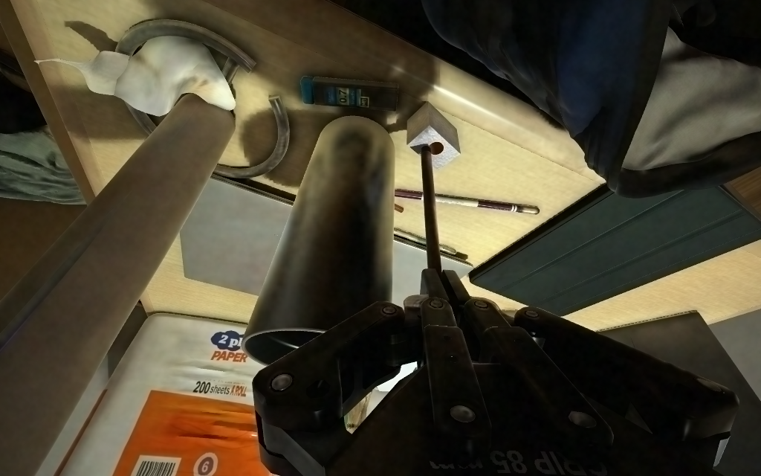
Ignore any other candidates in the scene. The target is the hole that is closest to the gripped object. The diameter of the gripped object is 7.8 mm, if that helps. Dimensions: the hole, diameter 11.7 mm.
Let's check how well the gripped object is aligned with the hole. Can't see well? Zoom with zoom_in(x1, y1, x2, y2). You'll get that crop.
zoom_in(380, 90, 480, 190)
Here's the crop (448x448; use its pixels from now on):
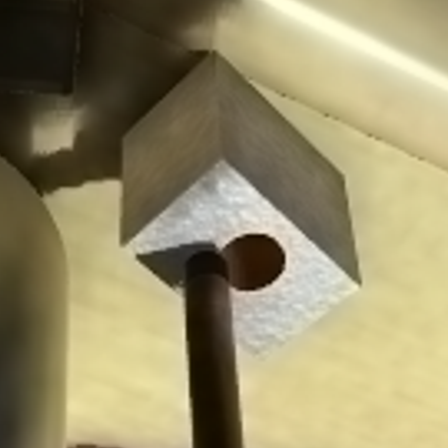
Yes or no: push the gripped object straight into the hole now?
No. Swing the gripped object's rear end 4 degrees nearer to the camera, pivoting on its leading end. Move the gripped object 8.0 mm to the right and 1.9 mm further from the camera. Then slide it straight in.
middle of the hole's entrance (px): x=251, y=262
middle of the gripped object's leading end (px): x=204, y=265
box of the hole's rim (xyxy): [217, 233, 285, 291]
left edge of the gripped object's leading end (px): x=182, y=268
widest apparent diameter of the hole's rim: 69 px
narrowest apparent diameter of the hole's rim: 57 px
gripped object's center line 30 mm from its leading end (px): x=213, y=389
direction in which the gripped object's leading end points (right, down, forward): [0.04, -0.82, 0.57]
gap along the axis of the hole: 2.0 mm
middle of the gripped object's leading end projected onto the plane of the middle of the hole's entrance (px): x=204, y=258
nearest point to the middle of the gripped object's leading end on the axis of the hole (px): x=252, y=269
